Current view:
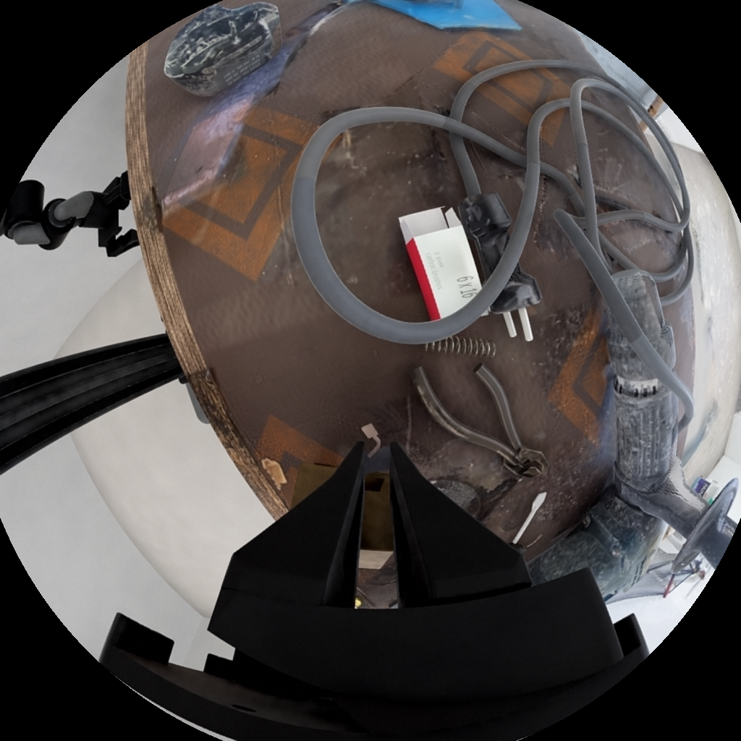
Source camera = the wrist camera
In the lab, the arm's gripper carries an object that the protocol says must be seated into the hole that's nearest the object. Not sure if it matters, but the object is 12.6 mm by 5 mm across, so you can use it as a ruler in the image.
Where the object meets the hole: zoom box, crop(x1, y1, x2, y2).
crop(310, 380, 440, 510)
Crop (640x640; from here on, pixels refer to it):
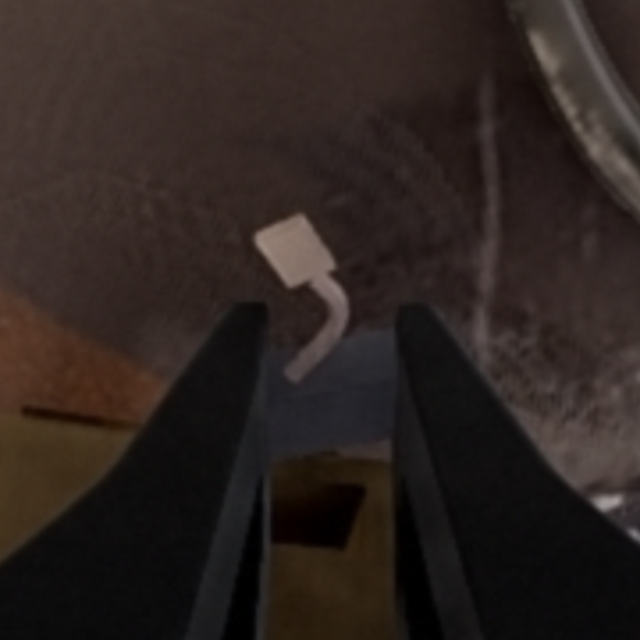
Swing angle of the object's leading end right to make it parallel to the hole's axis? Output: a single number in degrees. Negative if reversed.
-9
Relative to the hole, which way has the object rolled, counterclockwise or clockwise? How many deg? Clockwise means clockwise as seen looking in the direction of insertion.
14° counterclockwise
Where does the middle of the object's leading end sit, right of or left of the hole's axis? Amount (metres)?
0.0018 m right
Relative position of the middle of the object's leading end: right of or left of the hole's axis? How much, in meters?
0.0018 m right
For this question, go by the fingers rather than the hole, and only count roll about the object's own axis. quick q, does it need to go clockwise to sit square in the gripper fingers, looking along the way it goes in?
yes
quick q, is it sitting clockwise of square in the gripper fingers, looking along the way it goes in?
no
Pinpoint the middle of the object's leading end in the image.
(331, 427)
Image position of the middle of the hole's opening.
(288, 510)
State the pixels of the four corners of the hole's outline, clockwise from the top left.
(212, 469), (366, 485), (366, 551), (206, 535)
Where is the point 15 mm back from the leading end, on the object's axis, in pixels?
(326, 331)
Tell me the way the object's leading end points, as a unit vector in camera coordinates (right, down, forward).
[0.04, 0.78, 0.63]
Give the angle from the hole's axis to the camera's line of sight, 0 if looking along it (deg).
31
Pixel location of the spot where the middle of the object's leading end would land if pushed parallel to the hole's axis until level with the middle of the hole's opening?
(307, 513)
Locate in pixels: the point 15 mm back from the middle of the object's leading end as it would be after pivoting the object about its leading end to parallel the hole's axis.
(360, 323)
